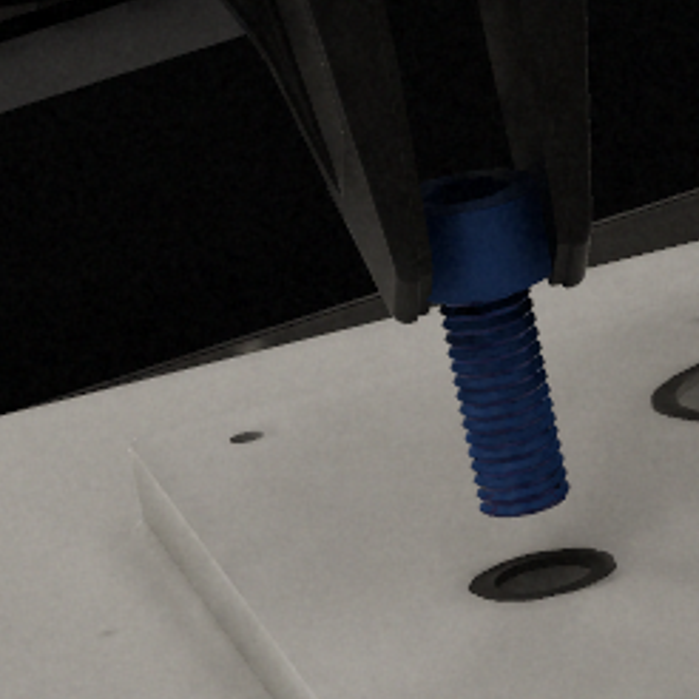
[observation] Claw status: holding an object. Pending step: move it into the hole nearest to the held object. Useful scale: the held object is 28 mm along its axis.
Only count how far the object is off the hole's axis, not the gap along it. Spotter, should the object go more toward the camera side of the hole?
Yes
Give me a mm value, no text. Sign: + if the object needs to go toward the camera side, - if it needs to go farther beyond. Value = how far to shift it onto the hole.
1.7
